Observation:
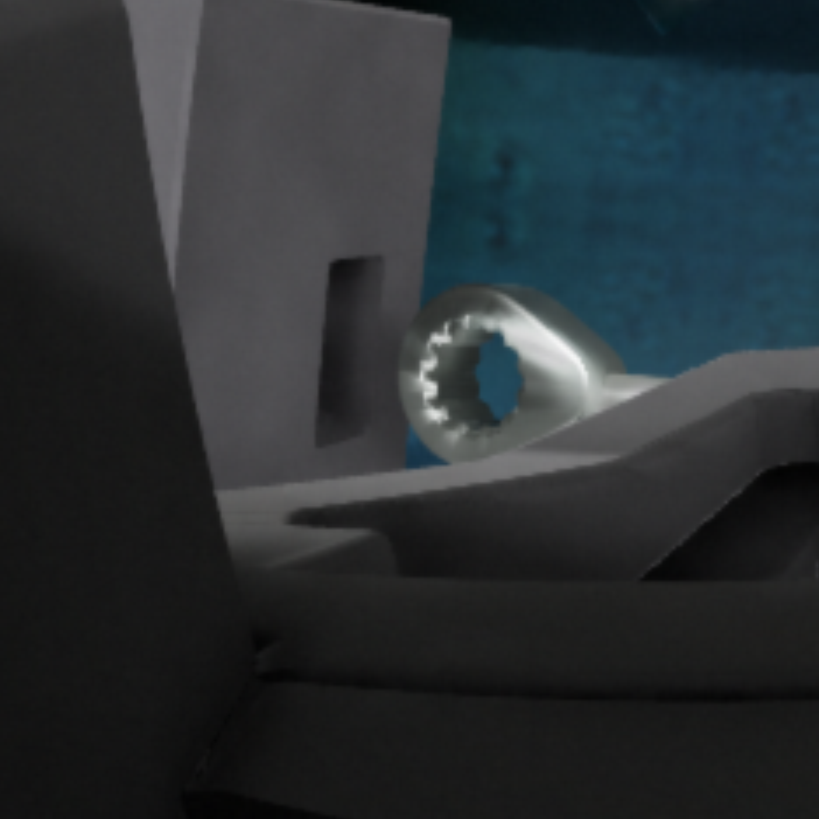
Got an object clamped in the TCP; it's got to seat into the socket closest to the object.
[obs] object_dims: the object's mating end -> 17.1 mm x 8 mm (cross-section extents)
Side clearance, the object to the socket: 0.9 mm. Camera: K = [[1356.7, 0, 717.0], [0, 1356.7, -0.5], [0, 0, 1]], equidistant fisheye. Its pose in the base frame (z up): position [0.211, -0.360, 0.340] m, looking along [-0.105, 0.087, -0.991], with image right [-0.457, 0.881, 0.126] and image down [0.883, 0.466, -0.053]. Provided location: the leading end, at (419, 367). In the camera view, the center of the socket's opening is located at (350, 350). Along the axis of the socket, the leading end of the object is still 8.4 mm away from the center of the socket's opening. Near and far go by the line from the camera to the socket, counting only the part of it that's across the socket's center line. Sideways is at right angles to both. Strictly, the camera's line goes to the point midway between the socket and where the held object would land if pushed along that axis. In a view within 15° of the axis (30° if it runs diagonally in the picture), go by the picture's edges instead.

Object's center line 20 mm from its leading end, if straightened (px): (610, 413)
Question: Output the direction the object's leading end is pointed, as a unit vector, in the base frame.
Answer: [0.42, -0.75, -0.51]
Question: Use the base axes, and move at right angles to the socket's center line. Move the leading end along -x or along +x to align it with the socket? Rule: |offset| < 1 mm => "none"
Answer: none
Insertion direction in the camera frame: [-0.93, -0.09, 0.34]
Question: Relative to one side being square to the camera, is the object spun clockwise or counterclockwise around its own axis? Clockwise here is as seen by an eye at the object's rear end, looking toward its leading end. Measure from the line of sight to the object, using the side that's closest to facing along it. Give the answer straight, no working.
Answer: Counterclockwise
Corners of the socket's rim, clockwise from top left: (329, 260), (386, 253), (369, 432), (313, 450)
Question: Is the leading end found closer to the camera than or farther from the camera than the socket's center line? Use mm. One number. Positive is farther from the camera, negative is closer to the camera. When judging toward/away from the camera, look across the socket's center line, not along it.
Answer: -0.4
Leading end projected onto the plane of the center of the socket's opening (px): (348, 348)
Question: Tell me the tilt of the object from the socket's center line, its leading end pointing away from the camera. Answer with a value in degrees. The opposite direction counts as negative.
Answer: 6
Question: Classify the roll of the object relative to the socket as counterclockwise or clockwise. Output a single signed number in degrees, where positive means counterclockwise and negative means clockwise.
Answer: -7
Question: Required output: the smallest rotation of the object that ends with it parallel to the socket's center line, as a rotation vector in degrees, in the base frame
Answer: [-5, 2, -7]
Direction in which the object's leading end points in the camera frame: [-0.92, 0.04, 0.40]
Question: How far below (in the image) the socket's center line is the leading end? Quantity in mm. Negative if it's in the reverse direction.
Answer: -0.1
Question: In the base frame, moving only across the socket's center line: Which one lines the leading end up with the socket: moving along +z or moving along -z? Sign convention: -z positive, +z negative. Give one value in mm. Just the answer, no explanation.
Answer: 0.3
